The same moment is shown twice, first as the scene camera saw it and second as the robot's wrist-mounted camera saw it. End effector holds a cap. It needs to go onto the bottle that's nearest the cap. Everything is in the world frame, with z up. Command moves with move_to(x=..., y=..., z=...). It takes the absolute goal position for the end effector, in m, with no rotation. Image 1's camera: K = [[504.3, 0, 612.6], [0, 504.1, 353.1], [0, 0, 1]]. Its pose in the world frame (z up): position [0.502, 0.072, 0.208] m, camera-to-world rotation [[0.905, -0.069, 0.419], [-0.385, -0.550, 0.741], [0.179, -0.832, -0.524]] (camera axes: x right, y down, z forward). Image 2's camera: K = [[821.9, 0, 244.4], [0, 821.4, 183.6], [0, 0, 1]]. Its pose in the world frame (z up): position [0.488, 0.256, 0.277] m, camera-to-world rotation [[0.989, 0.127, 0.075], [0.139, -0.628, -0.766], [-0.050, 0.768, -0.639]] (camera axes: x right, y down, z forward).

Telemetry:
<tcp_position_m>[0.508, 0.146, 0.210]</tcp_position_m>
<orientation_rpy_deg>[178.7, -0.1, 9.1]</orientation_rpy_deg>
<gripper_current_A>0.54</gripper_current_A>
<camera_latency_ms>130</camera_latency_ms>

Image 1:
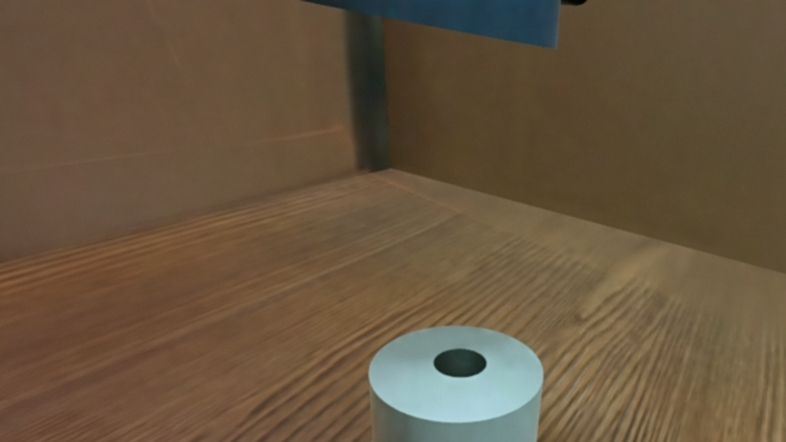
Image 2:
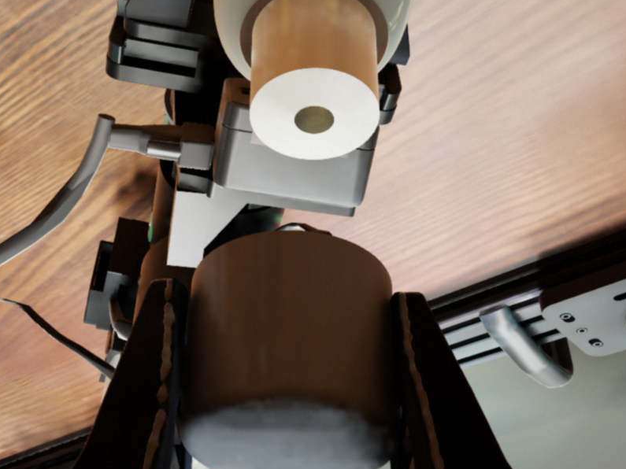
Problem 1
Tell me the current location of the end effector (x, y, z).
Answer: [0.508, 0.146, 0.210]
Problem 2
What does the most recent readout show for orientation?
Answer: [178.7, -0.1, 9.1]
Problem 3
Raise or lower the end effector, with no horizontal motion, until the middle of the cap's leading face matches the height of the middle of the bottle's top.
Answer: move_to(x=0.508, y=0.146, z=0.166)
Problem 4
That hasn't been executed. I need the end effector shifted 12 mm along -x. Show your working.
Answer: Now at [0.508, 0.146, 0.210]
Move by [-0.012, 0.000, 0.000]
x: 0.508 - 0.012 = 0.496
y: 0.146 + 0.000 = 0.146
z: 0.210 + 0.000 = 0.210
Answer: move_to(x=0.496, y=0.146, z=0.210)
